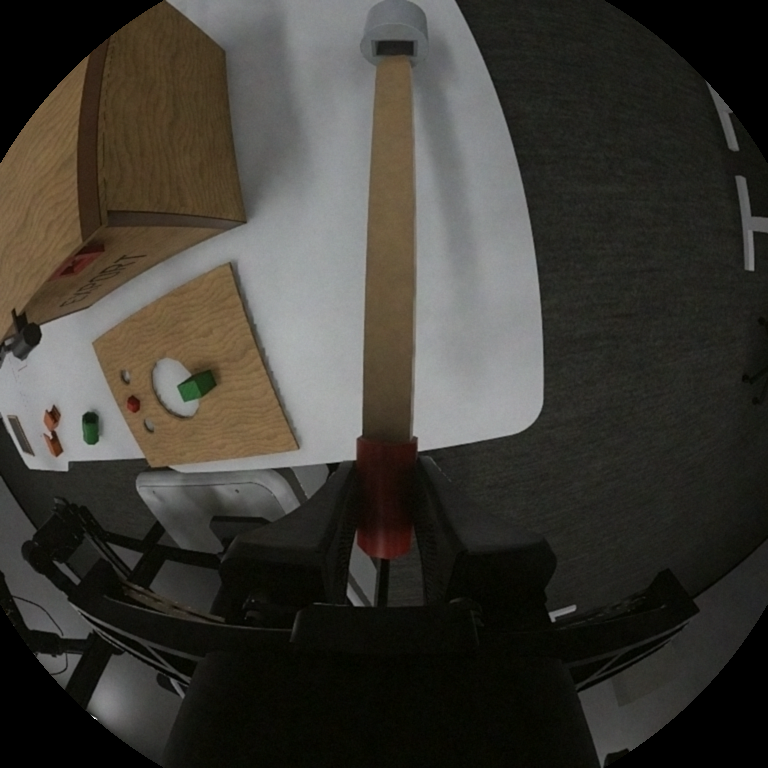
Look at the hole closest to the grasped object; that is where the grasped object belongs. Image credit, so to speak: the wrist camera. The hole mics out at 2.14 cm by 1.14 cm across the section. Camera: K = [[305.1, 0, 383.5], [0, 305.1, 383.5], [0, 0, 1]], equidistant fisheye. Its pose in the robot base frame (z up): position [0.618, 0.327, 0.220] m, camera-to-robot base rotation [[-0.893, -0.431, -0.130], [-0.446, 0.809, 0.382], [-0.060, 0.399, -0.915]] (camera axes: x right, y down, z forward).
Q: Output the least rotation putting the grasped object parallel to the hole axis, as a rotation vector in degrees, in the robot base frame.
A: [0, 1, -1]

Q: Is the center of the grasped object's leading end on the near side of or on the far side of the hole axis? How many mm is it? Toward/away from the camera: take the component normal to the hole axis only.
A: 3.9 mm to the far side

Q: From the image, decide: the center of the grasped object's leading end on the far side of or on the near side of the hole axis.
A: far side

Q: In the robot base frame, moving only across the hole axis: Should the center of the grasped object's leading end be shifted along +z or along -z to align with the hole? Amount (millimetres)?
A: 3.7 mm +z

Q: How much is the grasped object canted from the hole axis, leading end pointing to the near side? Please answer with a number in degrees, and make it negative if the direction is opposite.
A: +0.4

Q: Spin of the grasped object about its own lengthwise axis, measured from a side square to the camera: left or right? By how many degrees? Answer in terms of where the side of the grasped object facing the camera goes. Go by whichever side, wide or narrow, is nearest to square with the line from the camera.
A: 12.9° left

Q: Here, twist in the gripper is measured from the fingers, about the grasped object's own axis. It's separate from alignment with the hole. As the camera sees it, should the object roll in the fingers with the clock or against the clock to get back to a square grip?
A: with the clock

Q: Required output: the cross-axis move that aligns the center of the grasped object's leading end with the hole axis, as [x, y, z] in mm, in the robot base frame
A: [0.6, -1.2, 3.7]

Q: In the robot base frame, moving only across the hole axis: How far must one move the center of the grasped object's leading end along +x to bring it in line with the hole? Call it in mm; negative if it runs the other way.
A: +0.6

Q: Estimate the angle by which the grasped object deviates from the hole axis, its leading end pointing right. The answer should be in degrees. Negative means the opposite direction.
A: -1.5

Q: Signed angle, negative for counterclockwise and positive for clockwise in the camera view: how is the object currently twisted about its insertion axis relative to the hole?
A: -10.9°

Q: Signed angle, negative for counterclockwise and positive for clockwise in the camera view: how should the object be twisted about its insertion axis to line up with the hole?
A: 10.9°

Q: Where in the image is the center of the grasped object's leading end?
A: (394, 57)

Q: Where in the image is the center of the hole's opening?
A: (394, 48)

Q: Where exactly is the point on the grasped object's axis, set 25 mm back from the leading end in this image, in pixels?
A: (394, 79)

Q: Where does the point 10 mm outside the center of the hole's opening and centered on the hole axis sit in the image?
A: (394, 55)

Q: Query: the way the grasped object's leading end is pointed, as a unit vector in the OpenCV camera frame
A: [0.02, -1.00, -0.07]

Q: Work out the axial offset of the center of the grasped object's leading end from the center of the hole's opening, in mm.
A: 5.6

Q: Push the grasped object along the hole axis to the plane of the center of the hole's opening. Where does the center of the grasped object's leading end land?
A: (394, 53)

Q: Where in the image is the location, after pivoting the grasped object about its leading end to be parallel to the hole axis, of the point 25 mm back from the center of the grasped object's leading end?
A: (393, 79)
